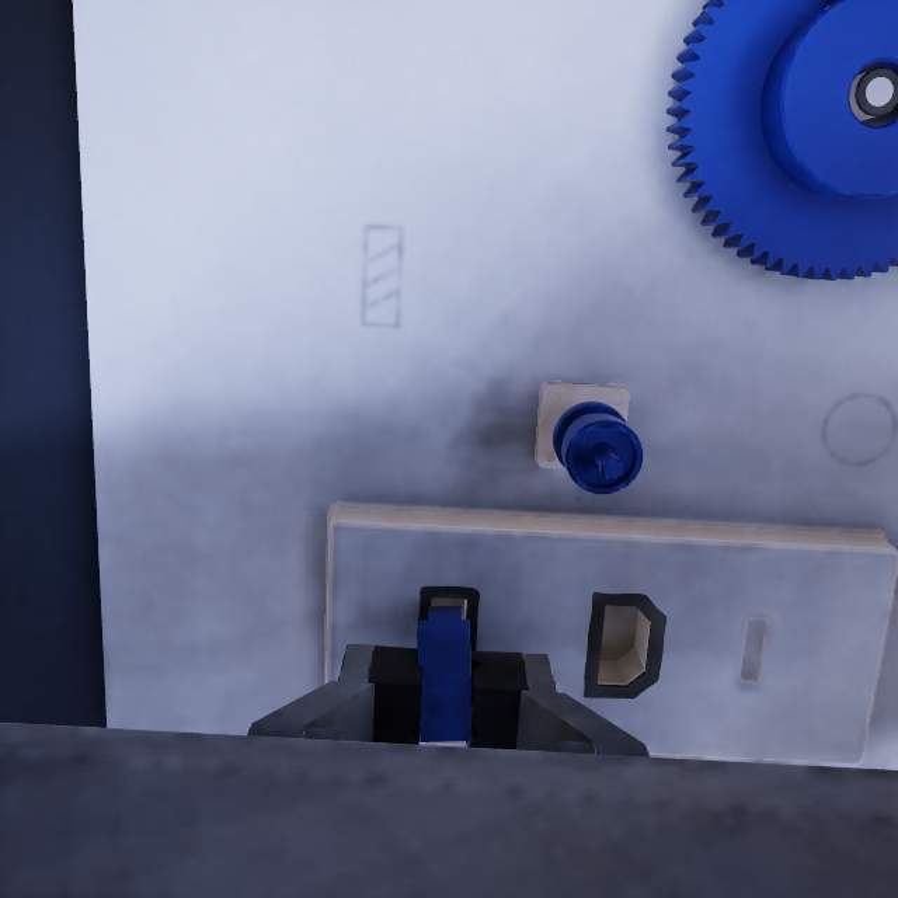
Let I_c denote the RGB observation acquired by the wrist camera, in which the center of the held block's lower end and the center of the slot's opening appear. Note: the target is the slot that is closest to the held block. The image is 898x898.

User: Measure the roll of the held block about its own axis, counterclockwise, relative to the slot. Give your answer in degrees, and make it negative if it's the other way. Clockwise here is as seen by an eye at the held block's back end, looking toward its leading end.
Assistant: 4.5
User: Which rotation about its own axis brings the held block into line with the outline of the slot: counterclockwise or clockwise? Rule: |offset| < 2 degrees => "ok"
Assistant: Clockwise
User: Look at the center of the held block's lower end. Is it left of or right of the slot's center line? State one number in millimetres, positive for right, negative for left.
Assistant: 0
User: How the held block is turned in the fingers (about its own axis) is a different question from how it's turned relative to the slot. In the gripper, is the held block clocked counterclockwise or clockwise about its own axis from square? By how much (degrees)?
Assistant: 5.1 degrees counterclockwise
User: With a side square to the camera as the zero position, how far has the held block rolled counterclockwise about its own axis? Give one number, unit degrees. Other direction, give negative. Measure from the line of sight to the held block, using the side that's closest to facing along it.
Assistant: 1.9
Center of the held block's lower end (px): (446, 647)
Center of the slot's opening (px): (447, 641)
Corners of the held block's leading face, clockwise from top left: (428, 606), (461, 605), (463, 687), (431, 688)
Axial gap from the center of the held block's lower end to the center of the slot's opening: 4 mm
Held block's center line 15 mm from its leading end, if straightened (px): (445, 684)
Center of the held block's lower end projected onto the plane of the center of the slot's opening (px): (446, 638)
